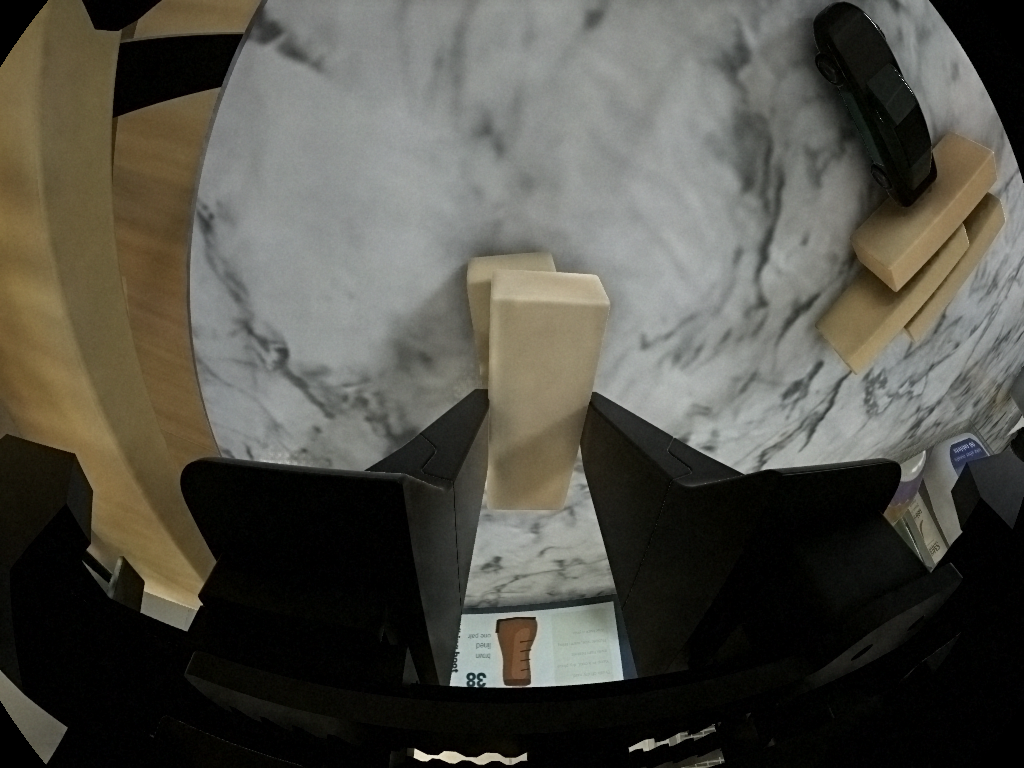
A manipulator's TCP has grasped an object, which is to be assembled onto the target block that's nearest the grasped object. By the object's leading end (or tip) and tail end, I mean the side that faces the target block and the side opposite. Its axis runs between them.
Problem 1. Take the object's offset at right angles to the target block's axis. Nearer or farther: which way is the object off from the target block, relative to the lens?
Nearer

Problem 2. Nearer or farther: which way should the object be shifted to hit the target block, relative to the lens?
Farther

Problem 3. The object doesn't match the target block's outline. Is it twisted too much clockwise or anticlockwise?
clockwise

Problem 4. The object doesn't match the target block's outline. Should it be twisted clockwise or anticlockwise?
anticlockwise

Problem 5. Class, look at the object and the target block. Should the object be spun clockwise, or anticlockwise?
anticlockwise

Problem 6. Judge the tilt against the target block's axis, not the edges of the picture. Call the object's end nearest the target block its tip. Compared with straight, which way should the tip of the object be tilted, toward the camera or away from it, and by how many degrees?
Toward the camera, 4°

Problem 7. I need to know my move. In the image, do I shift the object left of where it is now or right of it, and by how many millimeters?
Left of it, 3.5 mm

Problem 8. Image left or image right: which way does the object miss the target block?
Image right

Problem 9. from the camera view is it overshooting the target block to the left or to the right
to the right
